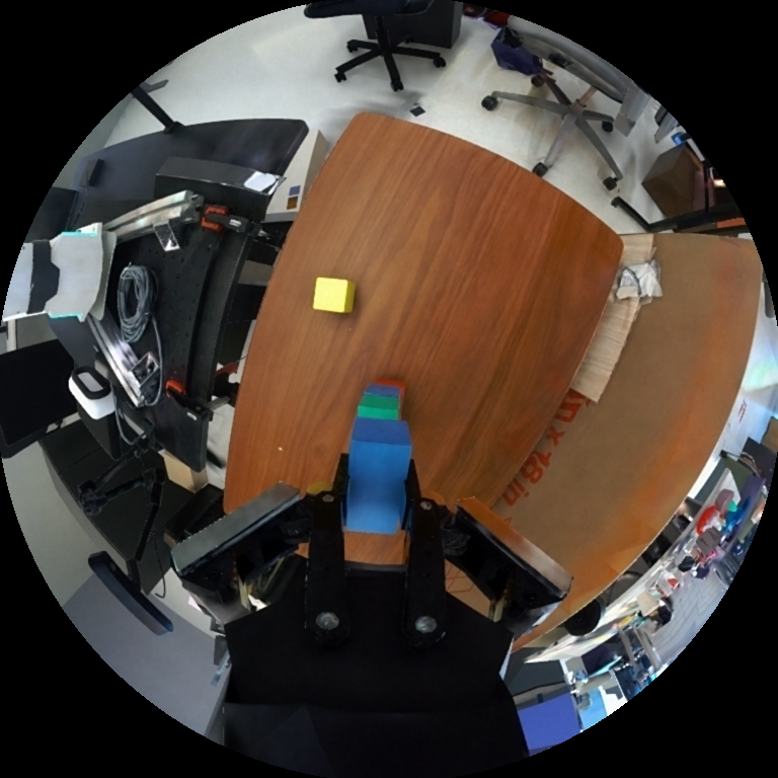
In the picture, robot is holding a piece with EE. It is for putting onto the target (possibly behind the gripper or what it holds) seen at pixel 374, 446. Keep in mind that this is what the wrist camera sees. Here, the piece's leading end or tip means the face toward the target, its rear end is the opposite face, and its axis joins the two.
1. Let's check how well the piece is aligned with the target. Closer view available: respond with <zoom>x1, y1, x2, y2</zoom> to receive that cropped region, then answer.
<zoom>290, 350, 470, 530</zoom>
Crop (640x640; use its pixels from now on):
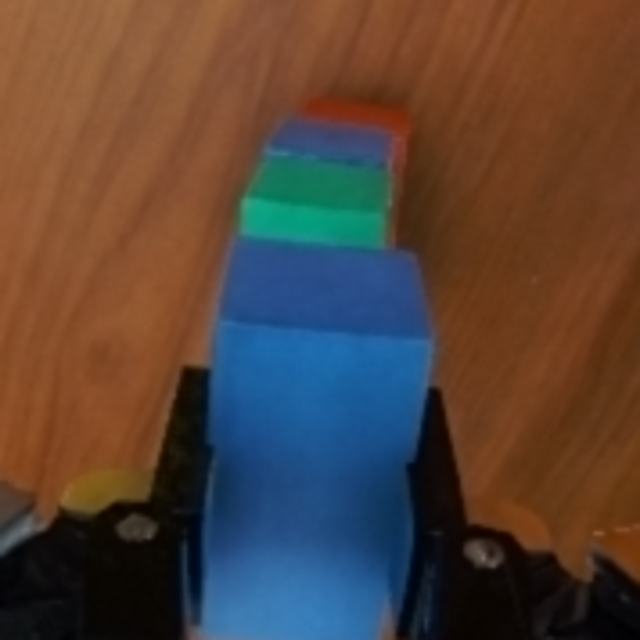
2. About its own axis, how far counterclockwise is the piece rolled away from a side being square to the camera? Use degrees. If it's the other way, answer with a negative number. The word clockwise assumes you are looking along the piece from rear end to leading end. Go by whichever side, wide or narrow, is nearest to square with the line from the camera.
-4
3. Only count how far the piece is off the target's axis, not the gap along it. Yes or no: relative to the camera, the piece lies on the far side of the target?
No
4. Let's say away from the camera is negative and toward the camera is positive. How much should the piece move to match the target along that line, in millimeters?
-7.4 mm
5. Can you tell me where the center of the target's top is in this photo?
(300, 344)
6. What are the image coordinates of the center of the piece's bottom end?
(305, 403)
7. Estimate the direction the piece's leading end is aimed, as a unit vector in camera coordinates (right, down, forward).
[-0.02, -0.30, 0.95]
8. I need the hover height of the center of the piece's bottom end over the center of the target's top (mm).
32.3
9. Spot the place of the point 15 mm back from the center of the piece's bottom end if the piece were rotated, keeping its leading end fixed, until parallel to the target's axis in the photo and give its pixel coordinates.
(291, 453)
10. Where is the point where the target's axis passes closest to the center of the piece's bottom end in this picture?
(273, 431)
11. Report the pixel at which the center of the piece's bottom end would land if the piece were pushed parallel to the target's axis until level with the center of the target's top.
(329, 318)
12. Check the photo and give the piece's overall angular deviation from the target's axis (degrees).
7
